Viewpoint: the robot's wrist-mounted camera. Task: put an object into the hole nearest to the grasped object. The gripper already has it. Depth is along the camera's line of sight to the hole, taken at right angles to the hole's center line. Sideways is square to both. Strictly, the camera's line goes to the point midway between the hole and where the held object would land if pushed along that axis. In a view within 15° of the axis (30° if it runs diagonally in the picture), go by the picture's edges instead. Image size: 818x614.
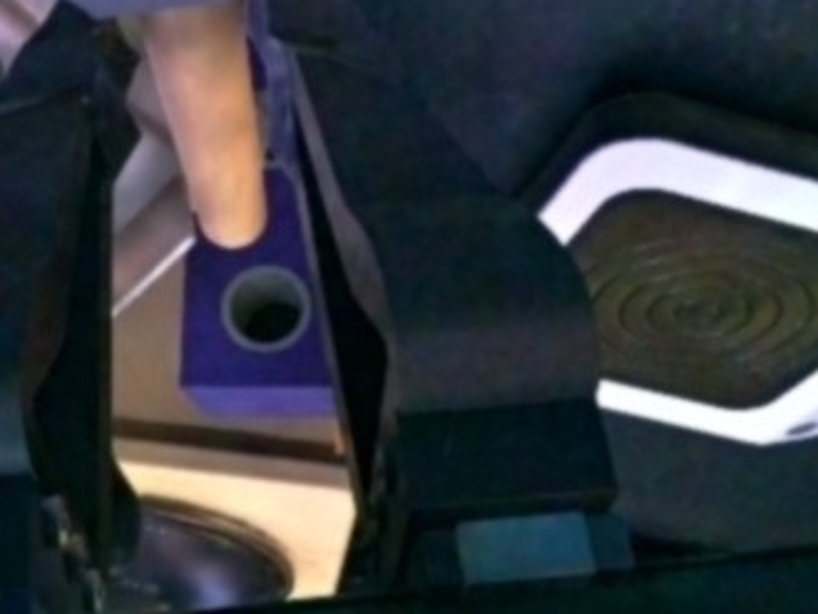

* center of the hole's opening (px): (265, 308)
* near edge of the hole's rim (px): (280, 340)
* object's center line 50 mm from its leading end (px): (212, 135)
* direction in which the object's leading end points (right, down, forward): [0.03, 0.28, 0.96]
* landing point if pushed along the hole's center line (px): (261, 281)

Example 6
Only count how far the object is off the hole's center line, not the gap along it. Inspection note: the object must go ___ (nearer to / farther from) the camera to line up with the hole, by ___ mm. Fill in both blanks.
Nearer to, 6.8 mm

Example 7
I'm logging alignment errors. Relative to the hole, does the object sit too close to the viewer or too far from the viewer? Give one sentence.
It sits too far from the viewer.

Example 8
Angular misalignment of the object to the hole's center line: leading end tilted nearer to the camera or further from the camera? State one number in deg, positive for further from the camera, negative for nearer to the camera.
2

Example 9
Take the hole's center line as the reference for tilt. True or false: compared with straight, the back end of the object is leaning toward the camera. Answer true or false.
true

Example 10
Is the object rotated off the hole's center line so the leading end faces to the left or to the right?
left

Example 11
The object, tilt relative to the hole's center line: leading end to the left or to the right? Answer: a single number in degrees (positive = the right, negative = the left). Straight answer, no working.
-3
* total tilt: 3°
